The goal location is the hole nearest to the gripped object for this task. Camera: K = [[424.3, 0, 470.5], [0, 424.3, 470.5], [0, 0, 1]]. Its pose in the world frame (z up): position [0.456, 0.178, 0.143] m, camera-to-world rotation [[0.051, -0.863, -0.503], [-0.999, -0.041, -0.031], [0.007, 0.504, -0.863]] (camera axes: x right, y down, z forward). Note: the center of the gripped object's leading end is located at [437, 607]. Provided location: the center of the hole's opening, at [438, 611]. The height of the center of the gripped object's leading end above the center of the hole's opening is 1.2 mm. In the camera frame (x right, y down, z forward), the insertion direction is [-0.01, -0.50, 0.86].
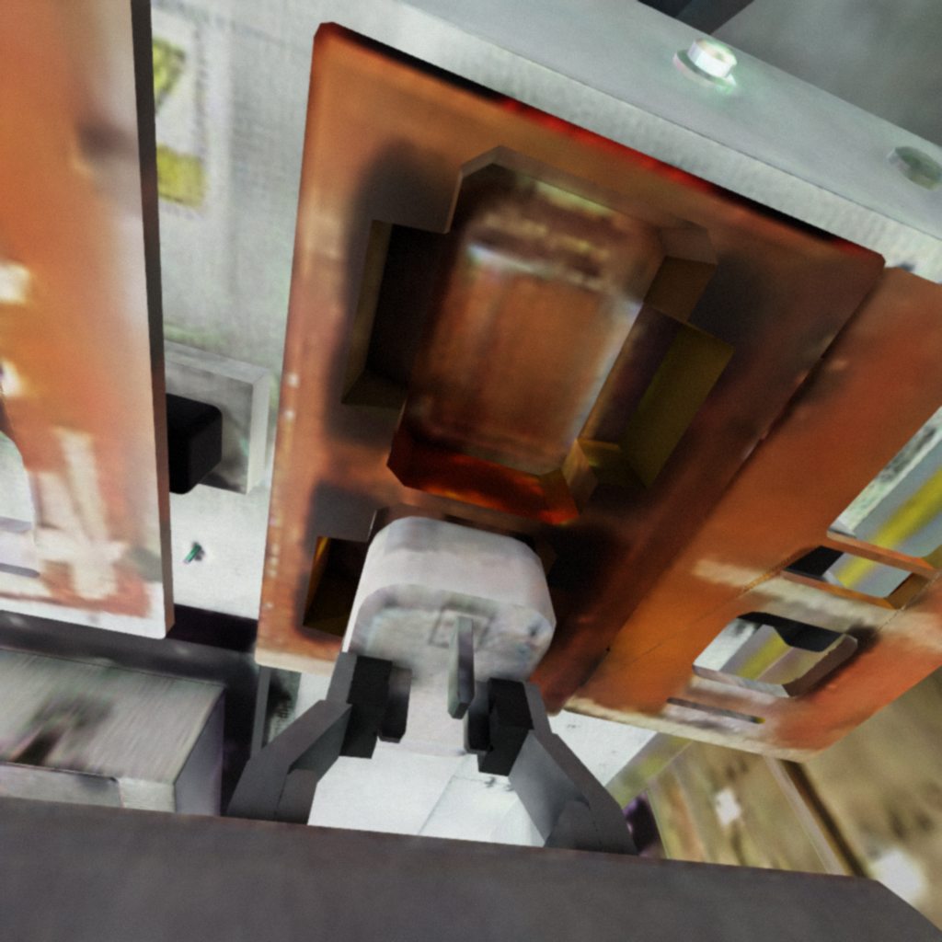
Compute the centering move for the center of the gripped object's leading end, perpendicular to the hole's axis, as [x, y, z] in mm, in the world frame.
[-3.4, -0.3, 0.0]
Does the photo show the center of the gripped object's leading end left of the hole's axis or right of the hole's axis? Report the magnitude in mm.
0 mm
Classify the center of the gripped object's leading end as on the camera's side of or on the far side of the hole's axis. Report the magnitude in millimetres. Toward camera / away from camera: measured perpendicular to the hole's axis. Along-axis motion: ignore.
3 mm to the camera's side
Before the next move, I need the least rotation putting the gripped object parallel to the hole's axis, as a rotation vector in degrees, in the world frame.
[-1, 0, 0]
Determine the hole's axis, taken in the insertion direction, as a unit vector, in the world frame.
[0.00, 0.00, -1.00]
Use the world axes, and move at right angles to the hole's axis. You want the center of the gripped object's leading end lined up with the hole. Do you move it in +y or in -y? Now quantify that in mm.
0 mm
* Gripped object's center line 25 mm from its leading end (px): [433, 671]
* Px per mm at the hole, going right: 2.8
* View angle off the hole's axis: 49 degrees
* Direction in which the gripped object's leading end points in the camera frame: [-0.02, -0.50, 0.86]
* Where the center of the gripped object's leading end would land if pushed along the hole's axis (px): [437, 604]
